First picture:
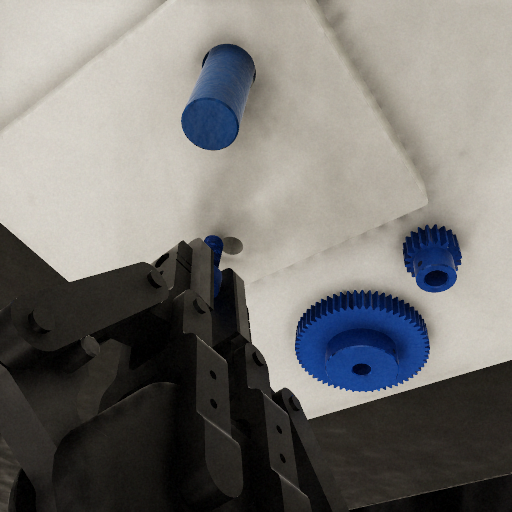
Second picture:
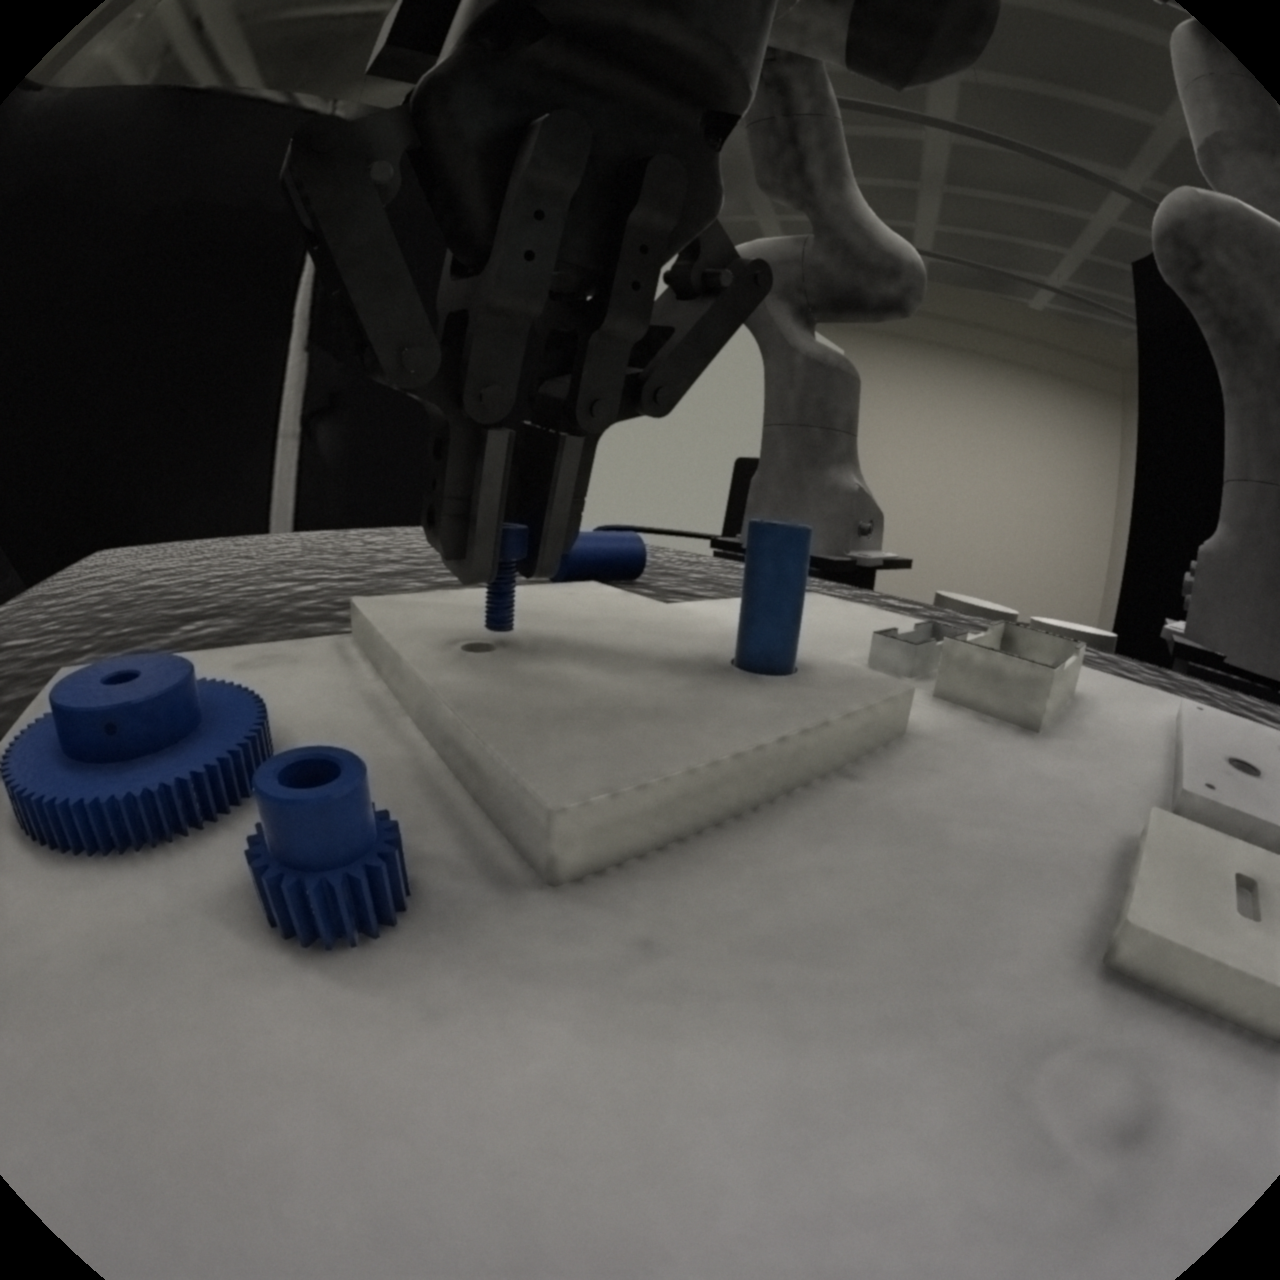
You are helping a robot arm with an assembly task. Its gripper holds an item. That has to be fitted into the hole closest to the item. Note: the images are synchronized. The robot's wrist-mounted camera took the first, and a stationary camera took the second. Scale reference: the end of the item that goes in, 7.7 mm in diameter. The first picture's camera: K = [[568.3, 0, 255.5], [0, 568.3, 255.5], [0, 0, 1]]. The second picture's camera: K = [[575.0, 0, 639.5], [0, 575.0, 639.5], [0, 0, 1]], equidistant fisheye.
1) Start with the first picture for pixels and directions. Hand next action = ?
Shift the item 7.0 mm right and 2.4 mm farther from the camera. Then guide it straight in.
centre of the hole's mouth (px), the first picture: (231, 246)
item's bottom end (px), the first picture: (213, 243)
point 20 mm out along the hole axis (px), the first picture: (223, 280)
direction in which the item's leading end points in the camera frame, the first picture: [0.10, -0.63, 0.77]
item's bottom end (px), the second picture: (499, 628)
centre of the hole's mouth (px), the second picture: (478, 646)
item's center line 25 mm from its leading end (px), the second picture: (503, 531)
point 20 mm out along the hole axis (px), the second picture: (479, 567)
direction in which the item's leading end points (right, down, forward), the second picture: [-0.10, 0.96, 0.27]
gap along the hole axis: 3.4 mm
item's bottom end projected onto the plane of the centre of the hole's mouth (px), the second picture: (499, 641)
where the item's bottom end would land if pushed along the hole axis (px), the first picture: (215, 237)
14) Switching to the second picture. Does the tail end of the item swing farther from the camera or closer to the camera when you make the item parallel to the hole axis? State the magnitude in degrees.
farther, 1°
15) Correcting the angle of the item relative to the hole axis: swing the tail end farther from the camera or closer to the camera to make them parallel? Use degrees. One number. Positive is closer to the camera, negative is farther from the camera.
-1
